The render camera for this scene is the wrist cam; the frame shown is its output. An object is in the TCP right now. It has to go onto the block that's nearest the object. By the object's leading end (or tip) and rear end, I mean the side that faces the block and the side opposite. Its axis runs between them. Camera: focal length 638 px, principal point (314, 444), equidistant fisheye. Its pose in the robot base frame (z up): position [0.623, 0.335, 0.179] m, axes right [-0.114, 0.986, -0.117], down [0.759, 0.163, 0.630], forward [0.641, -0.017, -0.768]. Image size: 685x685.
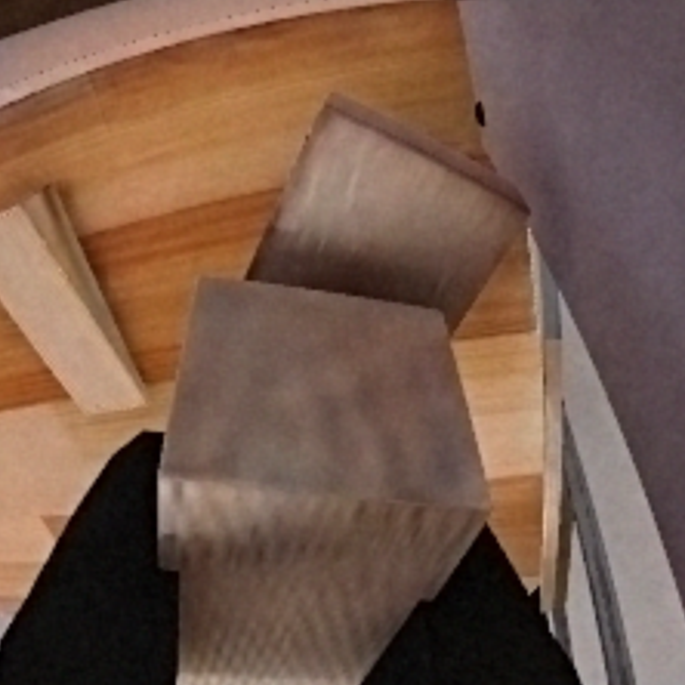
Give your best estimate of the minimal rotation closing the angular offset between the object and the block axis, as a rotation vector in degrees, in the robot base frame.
[9, -8, 0]
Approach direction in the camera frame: [0.12, -0.63, 0.77]
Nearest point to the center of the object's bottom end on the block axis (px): (279, 452)
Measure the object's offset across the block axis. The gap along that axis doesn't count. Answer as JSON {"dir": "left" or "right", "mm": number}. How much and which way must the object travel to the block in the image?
{"dir": "left", "mm": 1}
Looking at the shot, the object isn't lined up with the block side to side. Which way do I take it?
Left
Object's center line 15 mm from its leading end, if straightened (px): (265, 537)
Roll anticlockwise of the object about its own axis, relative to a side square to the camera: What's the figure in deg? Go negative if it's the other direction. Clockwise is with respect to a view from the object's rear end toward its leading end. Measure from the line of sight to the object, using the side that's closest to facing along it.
-8
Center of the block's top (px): (286, 422)
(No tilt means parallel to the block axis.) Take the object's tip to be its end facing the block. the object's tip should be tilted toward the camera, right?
no
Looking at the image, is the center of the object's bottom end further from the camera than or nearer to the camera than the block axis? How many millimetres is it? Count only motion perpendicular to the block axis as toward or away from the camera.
2 mm further
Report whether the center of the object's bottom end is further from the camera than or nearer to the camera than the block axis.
Further
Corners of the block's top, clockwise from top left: (320, 102), (535, 213), (269, 605), (135, 553)
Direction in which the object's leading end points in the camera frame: [-0.02, -0.74, 0.67]
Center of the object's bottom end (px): (282, 461)
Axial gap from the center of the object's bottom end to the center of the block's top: 7 mm
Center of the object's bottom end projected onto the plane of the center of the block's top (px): (290, 431)
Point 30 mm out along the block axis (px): (248, 575)
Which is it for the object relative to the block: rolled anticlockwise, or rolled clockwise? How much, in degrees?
13° anticlockwise
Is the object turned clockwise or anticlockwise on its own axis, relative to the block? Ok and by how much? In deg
13° anticlockwise
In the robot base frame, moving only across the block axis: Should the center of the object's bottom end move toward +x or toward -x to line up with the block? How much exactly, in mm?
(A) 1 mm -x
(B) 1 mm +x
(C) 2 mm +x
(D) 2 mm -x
D
